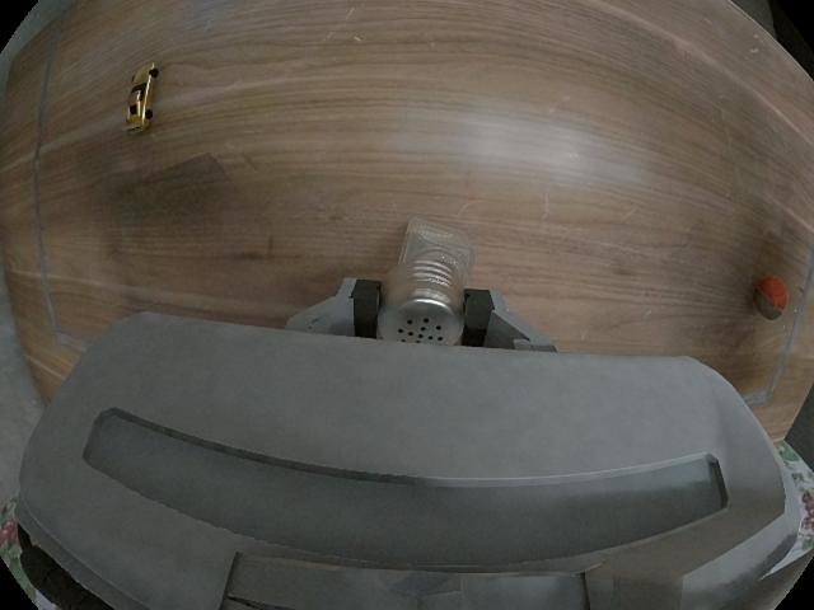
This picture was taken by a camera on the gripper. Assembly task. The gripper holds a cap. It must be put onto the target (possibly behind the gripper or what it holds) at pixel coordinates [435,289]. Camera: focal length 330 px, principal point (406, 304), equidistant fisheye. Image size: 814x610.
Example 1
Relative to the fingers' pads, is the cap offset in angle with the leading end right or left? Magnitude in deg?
1 degree left
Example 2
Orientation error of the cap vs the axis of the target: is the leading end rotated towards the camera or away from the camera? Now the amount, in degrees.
22 degrees towards
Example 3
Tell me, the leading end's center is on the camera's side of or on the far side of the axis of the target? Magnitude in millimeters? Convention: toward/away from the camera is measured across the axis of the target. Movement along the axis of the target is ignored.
0.7 mm to the camera's side
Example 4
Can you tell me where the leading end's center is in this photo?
(422, 294)
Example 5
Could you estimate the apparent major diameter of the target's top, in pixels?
71
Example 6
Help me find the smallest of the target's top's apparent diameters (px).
68
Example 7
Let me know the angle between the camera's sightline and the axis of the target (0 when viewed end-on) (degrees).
17
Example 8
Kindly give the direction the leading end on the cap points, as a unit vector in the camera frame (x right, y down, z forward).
[0.06, -0.66, 0.75]
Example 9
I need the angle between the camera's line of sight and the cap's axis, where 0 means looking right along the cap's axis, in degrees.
39
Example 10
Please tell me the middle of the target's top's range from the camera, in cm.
13.8 cm
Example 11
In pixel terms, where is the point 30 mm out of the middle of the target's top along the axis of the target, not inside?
(437, 314)
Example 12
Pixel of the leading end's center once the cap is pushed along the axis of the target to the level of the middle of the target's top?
(422, 287)
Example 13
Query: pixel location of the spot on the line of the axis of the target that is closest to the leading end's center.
(435, 295)
